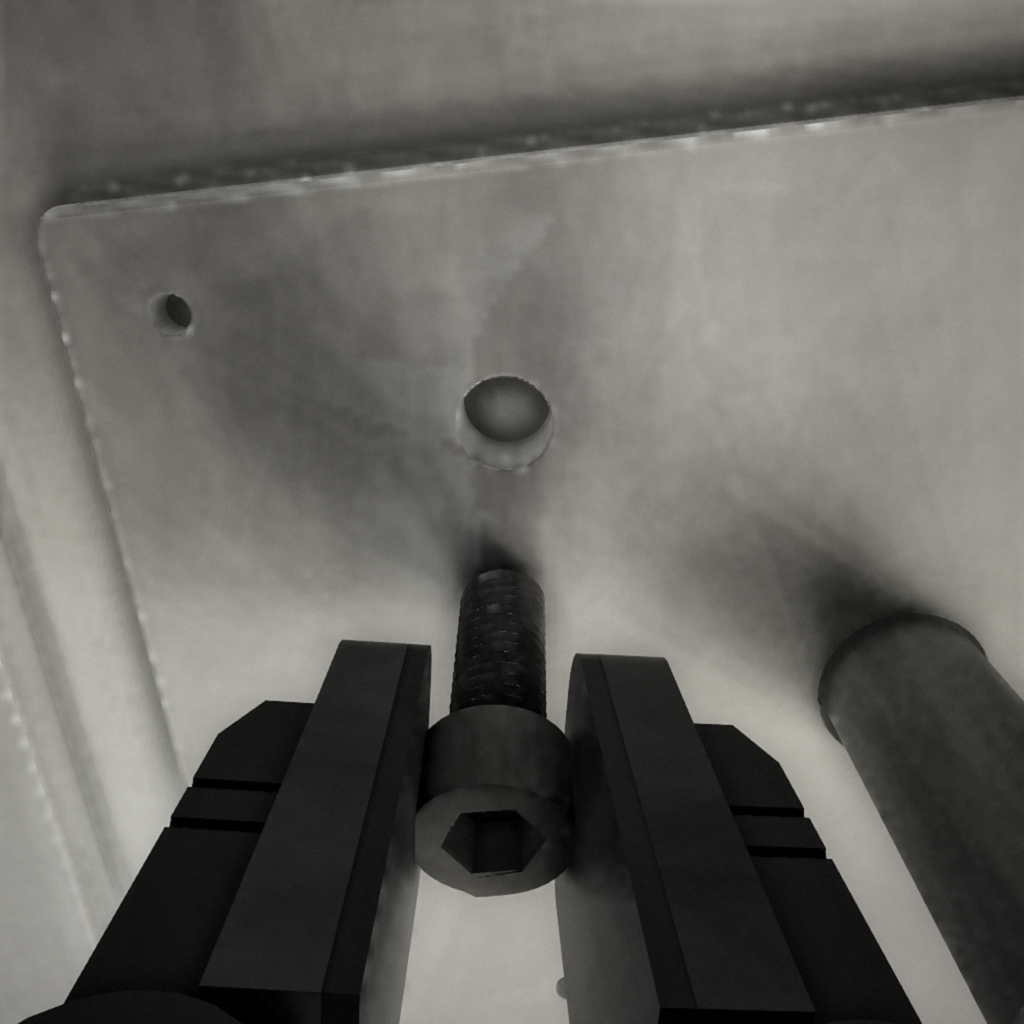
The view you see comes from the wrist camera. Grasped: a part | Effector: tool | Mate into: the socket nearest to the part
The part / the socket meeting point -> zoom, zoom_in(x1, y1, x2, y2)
zoom_in(170, 280, 790, 900)
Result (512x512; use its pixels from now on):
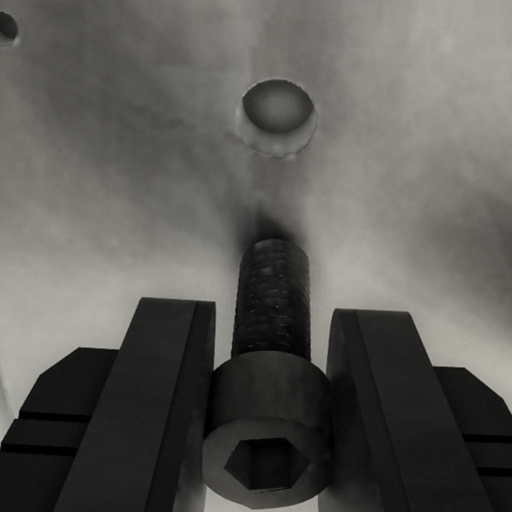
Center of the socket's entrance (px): (276, 118)
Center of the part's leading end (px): (274, 265)
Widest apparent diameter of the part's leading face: 69 px
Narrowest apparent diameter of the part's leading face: 54 px
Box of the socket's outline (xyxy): [236, 80, 315, 156]
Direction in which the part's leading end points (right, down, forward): [0.02, -0.55, 0.84]
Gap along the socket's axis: 2.2 mm
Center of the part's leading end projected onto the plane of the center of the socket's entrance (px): (275, 257)
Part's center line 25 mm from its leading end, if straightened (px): (265, 389)
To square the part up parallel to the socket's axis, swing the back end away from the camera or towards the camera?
Towards
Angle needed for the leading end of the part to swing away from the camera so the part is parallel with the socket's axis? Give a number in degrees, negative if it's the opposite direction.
12
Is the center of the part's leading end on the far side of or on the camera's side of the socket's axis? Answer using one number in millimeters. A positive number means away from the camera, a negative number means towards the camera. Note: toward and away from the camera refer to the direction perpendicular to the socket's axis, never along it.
17.2
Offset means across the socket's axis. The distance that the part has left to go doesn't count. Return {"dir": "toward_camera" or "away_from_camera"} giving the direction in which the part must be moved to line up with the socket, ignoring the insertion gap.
{"dir": "toward_camera"}
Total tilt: 12 degrees
